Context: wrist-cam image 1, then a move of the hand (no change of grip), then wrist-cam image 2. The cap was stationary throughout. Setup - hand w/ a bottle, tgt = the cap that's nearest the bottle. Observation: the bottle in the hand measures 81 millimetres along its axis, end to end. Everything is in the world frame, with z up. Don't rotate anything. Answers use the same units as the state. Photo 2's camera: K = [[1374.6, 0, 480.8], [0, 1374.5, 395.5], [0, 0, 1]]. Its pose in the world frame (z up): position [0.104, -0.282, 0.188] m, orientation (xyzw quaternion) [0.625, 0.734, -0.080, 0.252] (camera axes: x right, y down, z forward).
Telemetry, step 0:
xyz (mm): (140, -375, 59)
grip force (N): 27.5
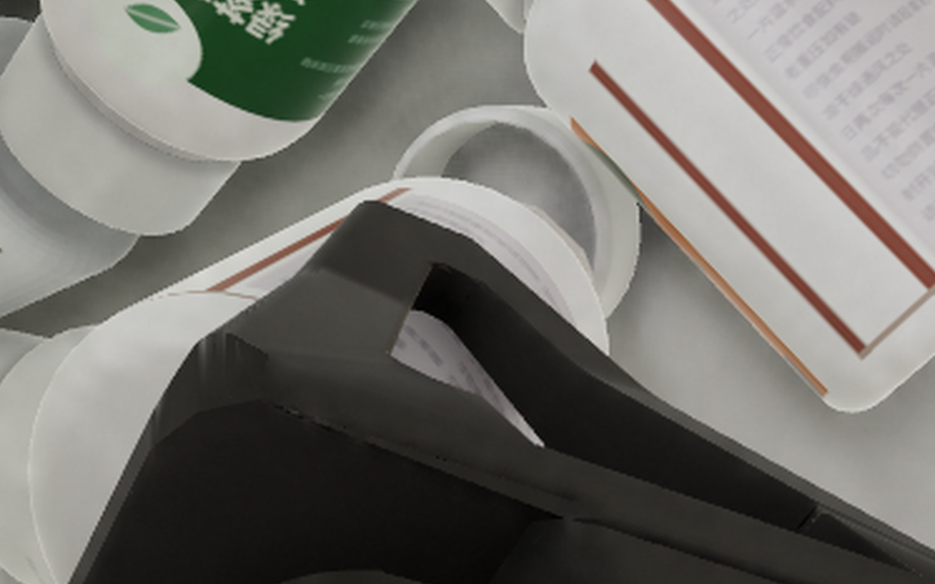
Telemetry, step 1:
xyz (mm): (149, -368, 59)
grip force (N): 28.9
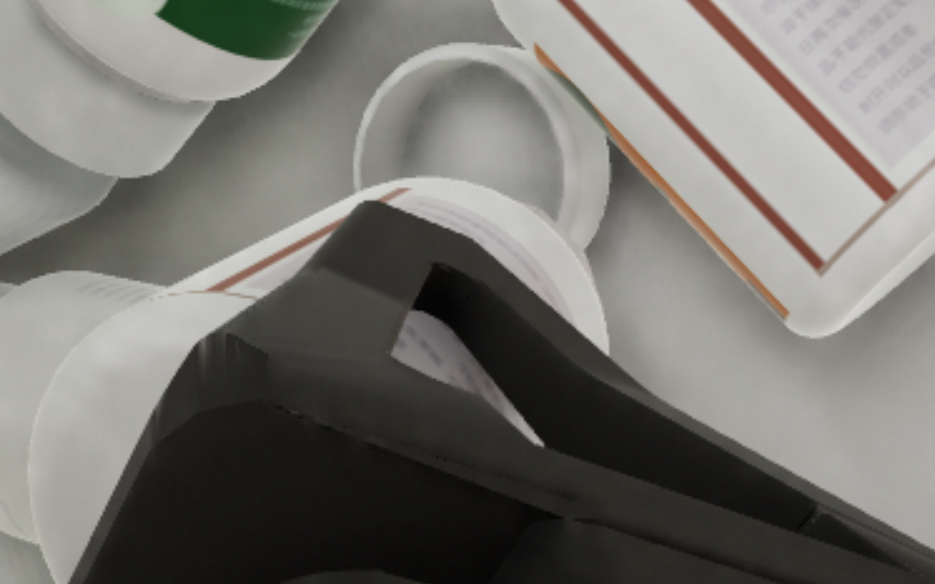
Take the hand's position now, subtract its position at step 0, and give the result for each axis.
(9, 7, 0)
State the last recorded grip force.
28.9 N
